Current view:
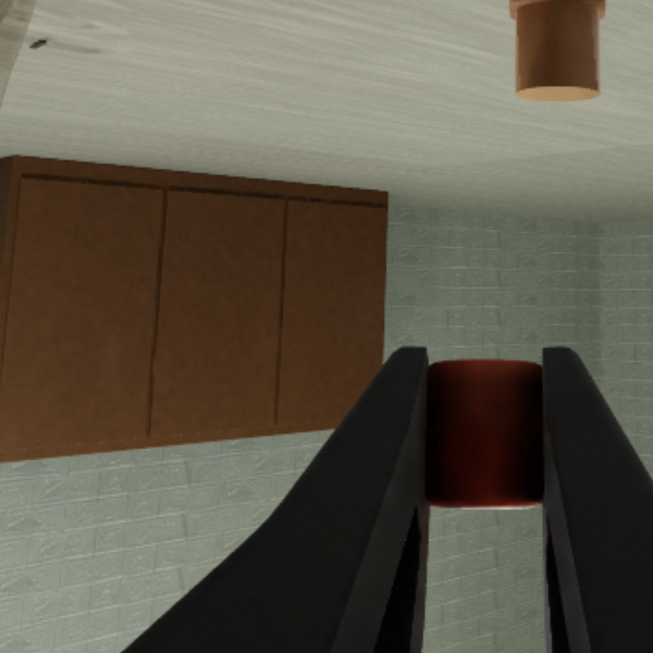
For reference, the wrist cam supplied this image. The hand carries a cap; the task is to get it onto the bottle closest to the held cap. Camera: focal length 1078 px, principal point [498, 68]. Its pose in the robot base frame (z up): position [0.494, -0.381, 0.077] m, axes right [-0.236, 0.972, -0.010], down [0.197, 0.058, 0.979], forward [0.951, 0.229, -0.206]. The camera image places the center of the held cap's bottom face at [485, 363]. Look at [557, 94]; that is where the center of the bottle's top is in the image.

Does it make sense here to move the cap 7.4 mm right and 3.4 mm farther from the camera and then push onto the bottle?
No. Tilt the cap's rear end 9° farther from the camera, pivoting on its leading end. Then make that move, and slide it straight on.

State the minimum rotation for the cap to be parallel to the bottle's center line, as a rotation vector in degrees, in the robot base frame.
[-2, 9, 0]

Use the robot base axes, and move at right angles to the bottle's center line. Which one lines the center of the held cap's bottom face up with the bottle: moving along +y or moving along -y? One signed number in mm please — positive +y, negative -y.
8.0

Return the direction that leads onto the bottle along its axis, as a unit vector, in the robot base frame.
[0.00, 0.00, -1.00]

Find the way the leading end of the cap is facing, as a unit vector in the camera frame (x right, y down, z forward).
[0.00, -0.94, 0.35]

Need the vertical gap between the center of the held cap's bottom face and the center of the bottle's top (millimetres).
28.3 mm

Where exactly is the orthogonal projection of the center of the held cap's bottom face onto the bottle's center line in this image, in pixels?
[558, 362]

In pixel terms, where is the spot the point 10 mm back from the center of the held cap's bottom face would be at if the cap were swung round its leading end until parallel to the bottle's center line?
[484, 468]

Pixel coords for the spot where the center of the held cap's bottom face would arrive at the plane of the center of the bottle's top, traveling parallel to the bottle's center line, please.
[488, 88]

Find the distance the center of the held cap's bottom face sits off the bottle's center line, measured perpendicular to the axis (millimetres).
8.2 mm
